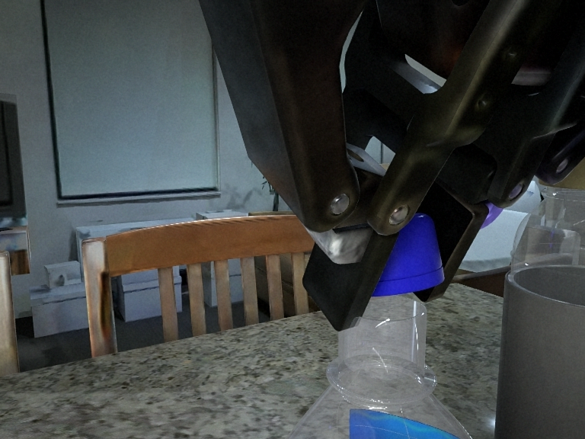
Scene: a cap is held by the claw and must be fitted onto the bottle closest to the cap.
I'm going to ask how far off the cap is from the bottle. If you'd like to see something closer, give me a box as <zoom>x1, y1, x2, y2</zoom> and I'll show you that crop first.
<zoom>310, 230, 480, 400</zoom>
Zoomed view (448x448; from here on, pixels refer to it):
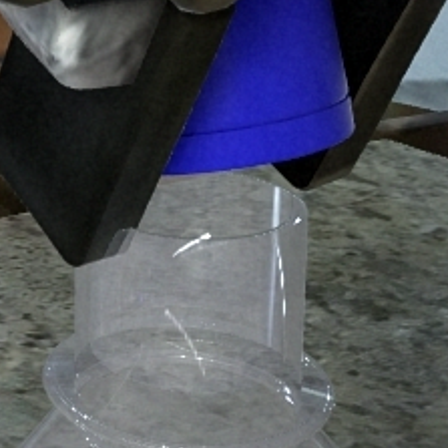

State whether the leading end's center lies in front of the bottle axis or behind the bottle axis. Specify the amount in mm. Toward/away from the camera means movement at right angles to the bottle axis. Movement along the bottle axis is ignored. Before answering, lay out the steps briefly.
Leading end at (217, 145), bottle at (190, 201)
Gap along the axis ≈ 5.4 mm
Pushed straight on, it lands at (216, 191)
Its miss has a component of 12.5 px away from the viewer
Scale that way ≈ 2.96 px/mm
Offset = 12.5 / 2.96 = 4.2 mm
=> Behind, 4.2 mm

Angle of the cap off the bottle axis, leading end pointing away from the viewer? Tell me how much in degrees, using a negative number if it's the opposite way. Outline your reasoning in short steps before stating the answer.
If it were straight, the cap would be seen about 73° from end-on
It's seen about 79° from end-on
Its upper end leans 79 - 73 = 6° away from the viewer, so its leading end points toward the viewer
=> -6
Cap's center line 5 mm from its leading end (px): (210, 101)
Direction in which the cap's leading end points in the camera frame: [0.16, 0.99, 0.02]
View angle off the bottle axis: 71 deg
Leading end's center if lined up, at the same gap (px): (191, 155)
